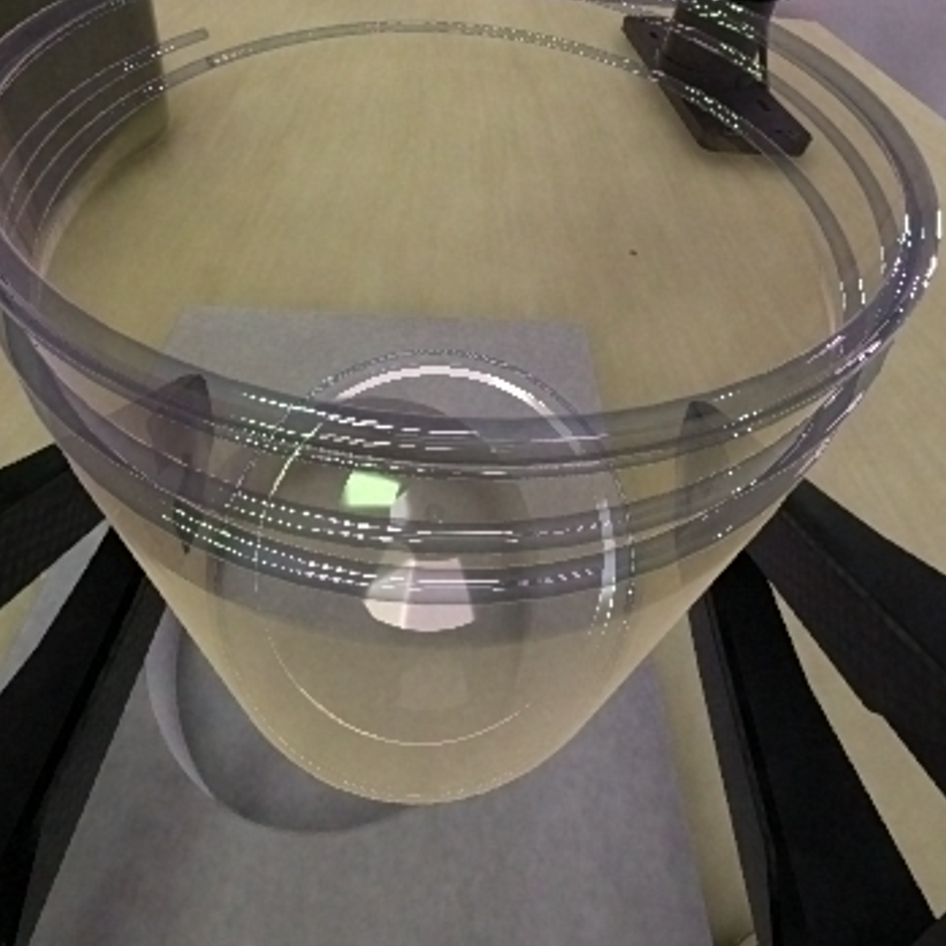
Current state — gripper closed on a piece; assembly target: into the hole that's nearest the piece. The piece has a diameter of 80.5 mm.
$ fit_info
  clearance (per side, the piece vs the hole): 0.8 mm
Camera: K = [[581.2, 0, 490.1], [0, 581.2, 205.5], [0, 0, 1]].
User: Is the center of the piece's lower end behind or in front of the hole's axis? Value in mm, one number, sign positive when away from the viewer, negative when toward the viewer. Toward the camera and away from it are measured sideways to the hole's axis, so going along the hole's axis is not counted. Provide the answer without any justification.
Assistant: -2.3

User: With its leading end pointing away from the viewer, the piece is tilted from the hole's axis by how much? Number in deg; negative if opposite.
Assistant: +1.0

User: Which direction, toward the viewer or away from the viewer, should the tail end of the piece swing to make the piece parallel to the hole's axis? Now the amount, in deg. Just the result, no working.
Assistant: 1.0° away
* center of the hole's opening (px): (355, 559)
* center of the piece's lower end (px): (433, 521)
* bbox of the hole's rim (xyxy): [145, 396, 539, 832]
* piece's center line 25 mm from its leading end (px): (439, 458)
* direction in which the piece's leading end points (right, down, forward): [-0.10, 0.78, 0.62]
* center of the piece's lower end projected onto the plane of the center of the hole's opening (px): (429, 563)
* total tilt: 1.1°
